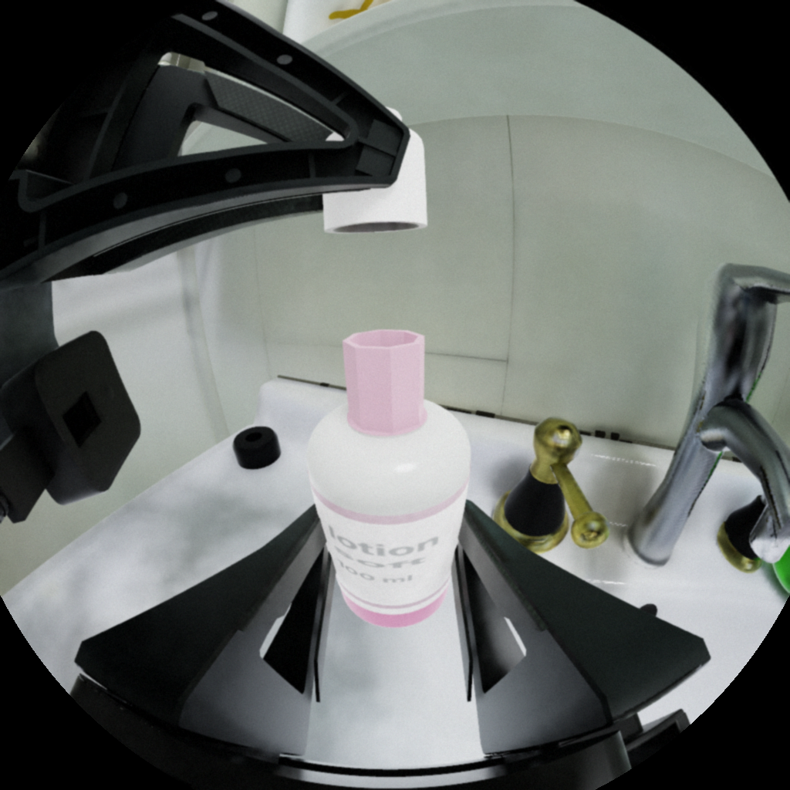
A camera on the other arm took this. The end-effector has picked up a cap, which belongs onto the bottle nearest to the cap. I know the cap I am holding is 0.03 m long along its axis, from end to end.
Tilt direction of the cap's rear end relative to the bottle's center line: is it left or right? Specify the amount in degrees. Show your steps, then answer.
Bottom at (375, 227)
10 mm back along its center line: (374, 187)
If it were straight, that would be at (374, 187)
The difference has a component of 0.5 px left
At about 4.35 px/mm, that's 0.5 / 4.35 = 0.1 mm
Its rear end leans asin(0.1 / 10) = 1° that way, so its bottom points right
Final answer: left, 1°
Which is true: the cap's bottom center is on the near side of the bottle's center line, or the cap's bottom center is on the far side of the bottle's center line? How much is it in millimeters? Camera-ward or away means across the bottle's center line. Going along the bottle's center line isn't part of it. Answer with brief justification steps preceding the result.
Bottom at (375, 227), bottle at (383, 337)
Gap along the axis ≈ 25.3 mm
Pushed straight on, it lands at (379, 331)
Its miss has a component of 6.2 px to the far side
Scale that way ≈ 0.95 px/mm
Offset = 6.2 / 0.95 = 6.5 mm
Final answer: far side, 6.5 mm
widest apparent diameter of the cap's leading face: 102 px
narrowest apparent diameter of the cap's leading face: 11 px
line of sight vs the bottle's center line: 76°
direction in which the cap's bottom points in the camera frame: [0.04, 0.90, 0.43]
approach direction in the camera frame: [0.03, 0.91, 0.41]
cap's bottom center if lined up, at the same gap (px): (379, 224)
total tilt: 1°
